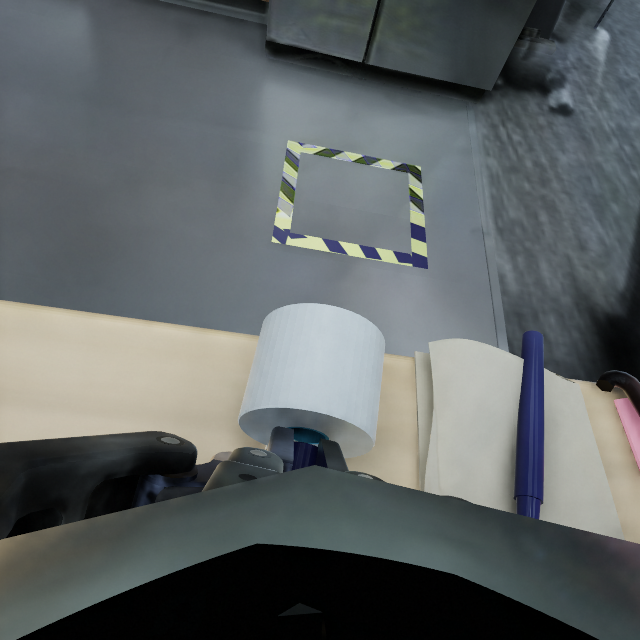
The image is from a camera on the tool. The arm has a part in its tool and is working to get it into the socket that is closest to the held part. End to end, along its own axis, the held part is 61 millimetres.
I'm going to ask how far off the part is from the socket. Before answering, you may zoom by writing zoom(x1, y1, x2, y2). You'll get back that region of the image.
zoom(260, 390, 360, 490)
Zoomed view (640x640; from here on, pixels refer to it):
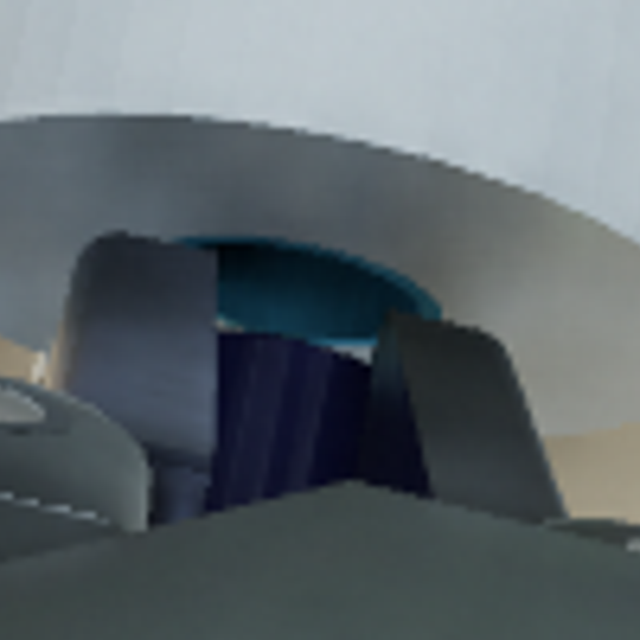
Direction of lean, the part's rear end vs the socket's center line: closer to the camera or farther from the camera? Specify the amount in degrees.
2° farther
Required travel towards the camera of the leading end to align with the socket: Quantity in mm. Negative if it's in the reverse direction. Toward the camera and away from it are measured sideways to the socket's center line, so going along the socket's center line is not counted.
-3
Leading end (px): (278, 368)
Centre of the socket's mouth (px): (291, 292)
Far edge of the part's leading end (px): (272, 400)
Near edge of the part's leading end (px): (284, 333)
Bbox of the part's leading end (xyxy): [159, 327, 398, 406]
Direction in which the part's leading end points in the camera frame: [0.16, -0.85, 0.50]
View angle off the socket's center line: 71°
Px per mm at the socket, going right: 19.9
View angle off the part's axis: 74°
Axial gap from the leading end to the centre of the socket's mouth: 5 mm
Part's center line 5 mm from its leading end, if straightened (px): (259, 469)
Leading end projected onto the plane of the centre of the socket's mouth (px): (295, 273)
